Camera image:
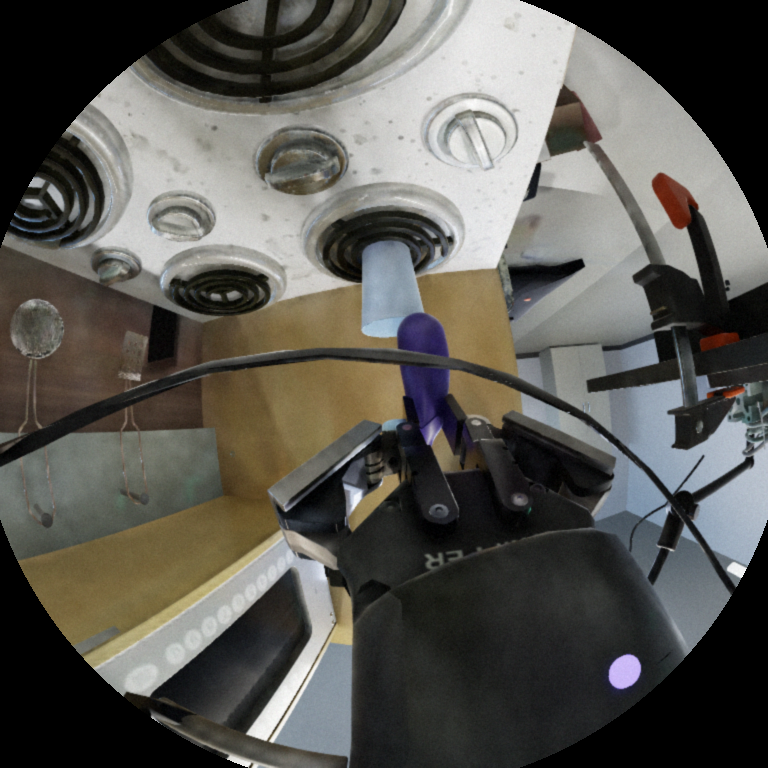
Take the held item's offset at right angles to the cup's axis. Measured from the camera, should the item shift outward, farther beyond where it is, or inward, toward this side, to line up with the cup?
Outward
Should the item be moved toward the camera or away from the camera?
away from the camera
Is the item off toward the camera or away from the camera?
toward the camera
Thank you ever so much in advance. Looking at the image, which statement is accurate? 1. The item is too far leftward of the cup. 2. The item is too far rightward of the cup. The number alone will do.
2
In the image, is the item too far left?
No
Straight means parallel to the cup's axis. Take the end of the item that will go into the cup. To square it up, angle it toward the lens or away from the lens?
Away from the lens
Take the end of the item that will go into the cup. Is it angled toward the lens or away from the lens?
Toward the lens
